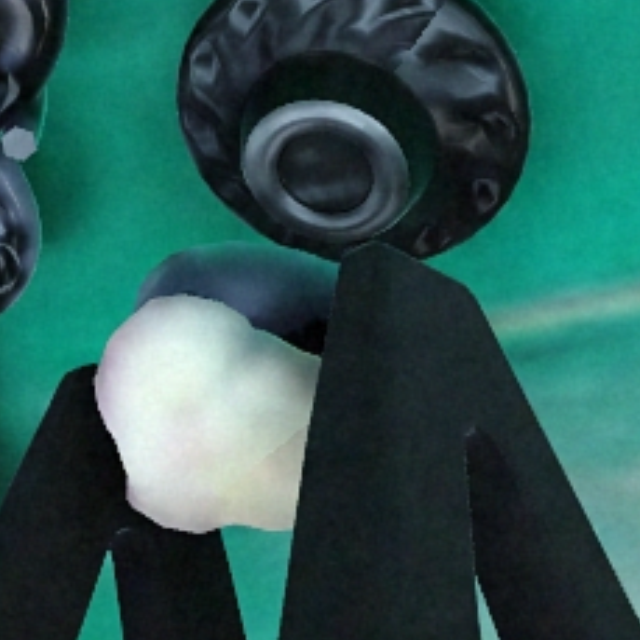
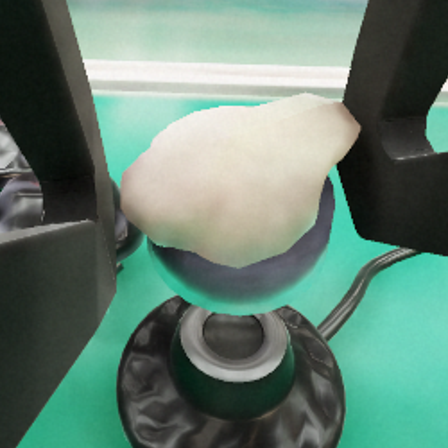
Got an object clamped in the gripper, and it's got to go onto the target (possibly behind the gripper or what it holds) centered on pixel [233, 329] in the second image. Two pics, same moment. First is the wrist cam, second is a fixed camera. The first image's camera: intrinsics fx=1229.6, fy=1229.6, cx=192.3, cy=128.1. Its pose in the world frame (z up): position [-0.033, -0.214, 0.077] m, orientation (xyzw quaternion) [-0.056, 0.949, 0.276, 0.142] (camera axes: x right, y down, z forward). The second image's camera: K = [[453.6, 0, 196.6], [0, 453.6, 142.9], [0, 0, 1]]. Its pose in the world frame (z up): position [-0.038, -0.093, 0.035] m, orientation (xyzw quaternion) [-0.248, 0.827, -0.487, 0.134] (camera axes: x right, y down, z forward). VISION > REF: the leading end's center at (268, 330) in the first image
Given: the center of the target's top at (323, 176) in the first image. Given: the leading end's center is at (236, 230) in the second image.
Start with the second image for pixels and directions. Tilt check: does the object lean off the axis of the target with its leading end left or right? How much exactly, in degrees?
1.3° right
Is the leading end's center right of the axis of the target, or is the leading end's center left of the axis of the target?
left
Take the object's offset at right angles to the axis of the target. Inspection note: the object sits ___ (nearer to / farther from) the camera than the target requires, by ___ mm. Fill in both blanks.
Nearer to, 1.9 mm
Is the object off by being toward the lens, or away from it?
Toward the lens, 1.9 mm.
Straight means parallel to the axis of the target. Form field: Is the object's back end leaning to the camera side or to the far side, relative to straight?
The back end leans 13.5° to the camera side.
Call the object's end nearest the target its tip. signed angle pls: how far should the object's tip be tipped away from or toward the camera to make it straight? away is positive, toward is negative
-13.5°
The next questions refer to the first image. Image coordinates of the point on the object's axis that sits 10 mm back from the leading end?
(247, 424)
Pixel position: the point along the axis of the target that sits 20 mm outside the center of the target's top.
(277, 292)
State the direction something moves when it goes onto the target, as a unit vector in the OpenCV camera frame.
[0.30, -0.51, 0.81]
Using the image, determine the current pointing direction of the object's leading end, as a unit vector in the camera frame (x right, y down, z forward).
[0.22, -0.69, 0.68]
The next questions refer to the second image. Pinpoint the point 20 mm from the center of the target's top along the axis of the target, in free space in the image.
(241, 237)
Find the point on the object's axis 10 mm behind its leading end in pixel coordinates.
(237, 181)
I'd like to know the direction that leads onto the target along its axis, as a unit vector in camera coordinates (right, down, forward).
[-0.02, 0.87, 0.49]
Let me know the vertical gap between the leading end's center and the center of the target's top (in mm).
22.9
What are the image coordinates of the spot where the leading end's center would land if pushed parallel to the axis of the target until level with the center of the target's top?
(227, 338)
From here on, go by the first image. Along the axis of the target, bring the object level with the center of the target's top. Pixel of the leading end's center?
(322, 193)
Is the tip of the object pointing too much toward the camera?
Yes
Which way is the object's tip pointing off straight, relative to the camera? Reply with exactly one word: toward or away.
toward
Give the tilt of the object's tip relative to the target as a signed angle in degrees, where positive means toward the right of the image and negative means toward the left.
-7.2°
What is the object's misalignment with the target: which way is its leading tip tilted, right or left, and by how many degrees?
Left, 7.2 degrees
